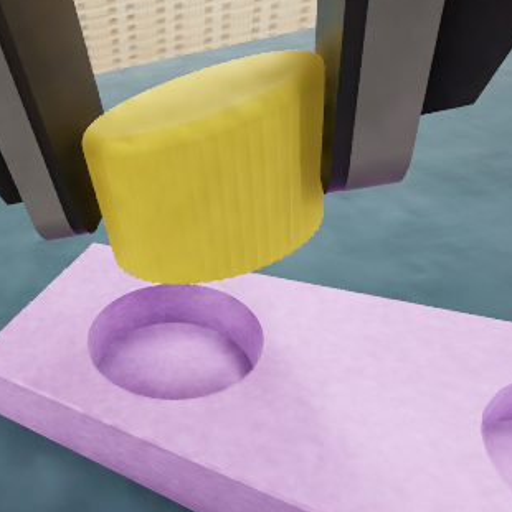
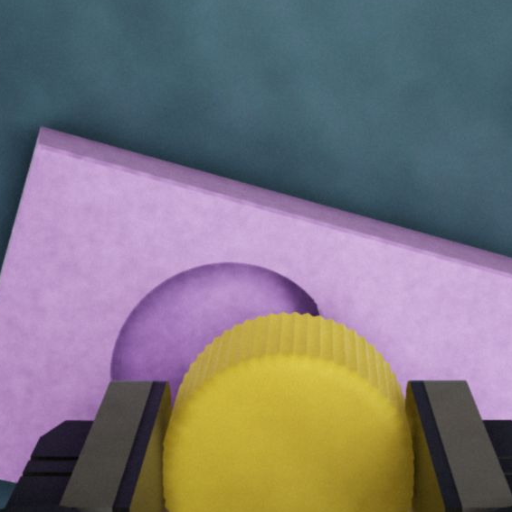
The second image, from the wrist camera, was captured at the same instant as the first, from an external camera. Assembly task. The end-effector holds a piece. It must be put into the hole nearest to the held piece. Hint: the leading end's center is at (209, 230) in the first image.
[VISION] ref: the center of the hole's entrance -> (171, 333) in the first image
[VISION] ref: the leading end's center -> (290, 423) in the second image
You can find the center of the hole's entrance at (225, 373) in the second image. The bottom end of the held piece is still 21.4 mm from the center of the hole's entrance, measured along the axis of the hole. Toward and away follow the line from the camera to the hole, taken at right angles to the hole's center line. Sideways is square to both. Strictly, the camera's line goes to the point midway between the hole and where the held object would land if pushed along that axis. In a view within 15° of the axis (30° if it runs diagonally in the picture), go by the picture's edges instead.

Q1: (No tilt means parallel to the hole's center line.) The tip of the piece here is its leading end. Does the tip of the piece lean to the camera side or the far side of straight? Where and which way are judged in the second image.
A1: It leans to the far side, by 5°.

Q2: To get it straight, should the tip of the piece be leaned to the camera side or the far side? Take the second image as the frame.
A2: Lean it 5° to the camera side.

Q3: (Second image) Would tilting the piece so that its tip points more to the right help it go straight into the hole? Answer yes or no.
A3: no

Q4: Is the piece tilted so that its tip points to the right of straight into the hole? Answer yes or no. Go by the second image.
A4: yes
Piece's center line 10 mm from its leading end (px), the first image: (200, 163)
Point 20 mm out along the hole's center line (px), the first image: (170, 239)
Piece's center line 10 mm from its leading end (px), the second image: (288, 452)
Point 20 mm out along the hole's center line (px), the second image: (243, 424)
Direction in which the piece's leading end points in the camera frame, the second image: [0.03, -0.21, 0.98]
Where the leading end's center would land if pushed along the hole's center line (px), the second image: (266, 368)
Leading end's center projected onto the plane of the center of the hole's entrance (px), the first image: (203, 334)
